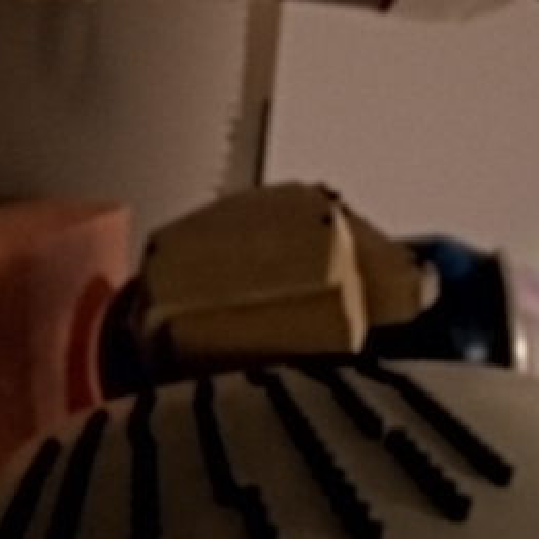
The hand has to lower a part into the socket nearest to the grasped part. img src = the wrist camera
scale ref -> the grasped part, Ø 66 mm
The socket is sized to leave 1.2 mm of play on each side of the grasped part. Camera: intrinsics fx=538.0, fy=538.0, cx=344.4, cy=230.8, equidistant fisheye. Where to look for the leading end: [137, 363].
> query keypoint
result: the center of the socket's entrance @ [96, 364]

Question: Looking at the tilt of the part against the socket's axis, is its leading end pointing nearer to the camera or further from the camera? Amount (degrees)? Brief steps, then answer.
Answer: If it were straight, the part would be seen about 78° from end-on
It's seen about 54° from end-on
Its back end leans 78 - 54 = 24° nearer to the camera, so its leading end points further from the camera
=> further, 24°
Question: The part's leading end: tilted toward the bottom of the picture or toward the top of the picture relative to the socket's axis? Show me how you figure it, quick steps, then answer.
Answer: Leading end at [137, 363]
50 mm back along its center line: [271, 360]
If it were straight, that would be at [282, 374]
The difference has a component of 12.4 px toward the top of the picture
At about 3.07 px/mm, that's 12.4 / 3.07 = 4.0 mm
Its back end leans asin(4.0 / 50) = 5° that way, so its leading end points toward the bottom of the picture
=> down
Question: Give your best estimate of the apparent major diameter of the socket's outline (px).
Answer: 185 px
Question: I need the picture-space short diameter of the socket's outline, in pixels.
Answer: 52 px
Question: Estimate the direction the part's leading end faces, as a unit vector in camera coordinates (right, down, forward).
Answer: [-0.97, 0.12, 0.23]
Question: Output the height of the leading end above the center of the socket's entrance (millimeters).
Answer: 18.6 mm
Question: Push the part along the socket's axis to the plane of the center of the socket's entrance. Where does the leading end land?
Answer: [87, 357]
